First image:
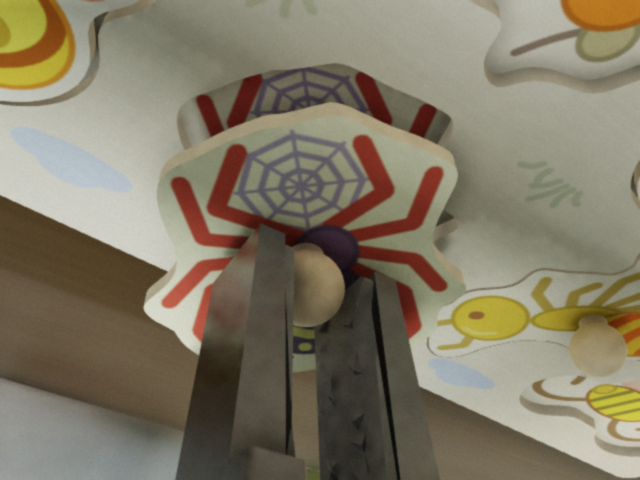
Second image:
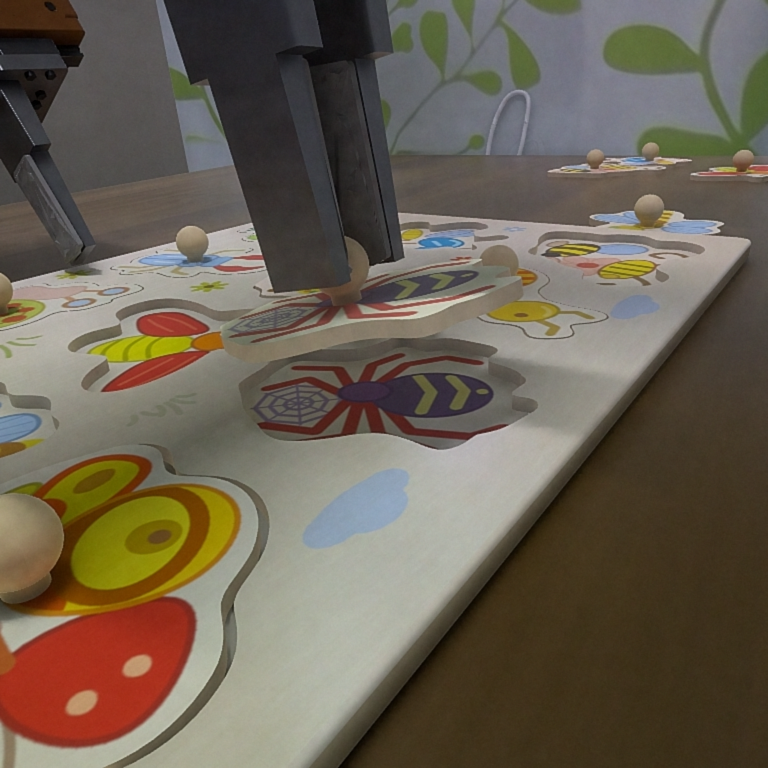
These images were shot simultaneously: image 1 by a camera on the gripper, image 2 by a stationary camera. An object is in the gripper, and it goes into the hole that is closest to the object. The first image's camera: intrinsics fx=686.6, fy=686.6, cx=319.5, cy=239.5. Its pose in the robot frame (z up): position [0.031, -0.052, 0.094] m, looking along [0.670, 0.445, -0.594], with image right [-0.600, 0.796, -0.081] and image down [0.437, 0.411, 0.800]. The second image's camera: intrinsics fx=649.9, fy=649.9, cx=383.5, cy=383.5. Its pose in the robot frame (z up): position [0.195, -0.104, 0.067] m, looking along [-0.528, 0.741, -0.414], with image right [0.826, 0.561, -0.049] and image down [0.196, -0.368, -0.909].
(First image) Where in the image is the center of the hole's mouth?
[307, 197]

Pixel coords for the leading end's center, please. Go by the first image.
[302, 258]

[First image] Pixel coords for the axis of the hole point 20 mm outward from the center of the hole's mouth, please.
[297, 282]

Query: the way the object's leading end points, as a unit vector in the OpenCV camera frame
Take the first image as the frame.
[-0.03, -0.70, 0.72]

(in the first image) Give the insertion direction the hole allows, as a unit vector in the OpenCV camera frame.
[0.08, -0.80, 0.59]

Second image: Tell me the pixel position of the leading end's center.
[369, 313]

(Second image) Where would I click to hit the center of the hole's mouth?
[385, 384]

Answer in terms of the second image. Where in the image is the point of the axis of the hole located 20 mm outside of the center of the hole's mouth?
[380, 297]

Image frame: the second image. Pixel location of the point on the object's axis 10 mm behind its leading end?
[359, 266]

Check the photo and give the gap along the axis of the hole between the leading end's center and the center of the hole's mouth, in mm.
16.5 mm

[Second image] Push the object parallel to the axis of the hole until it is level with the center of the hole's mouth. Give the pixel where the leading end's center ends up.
[374, 384]

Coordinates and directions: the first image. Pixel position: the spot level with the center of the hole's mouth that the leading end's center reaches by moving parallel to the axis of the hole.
[310, 189]

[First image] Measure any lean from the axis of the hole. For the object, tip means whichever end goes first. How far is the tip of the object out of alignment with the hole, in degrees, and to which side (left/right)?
6 degrees, left

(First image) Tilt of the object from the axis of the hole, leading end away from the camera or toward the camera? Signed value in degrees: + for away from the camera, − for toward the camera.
10

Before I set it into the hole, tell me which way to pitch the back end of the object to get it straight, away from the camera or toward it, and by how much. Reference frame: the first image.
Away from the camera by 10°

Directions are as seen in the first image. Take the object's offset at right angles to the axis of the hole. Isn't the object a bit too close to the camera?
Yes

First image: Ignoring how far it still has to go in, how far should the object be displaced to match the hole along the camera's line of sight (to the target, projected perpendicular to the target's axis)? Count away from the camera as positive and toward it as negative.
+2.5 mm
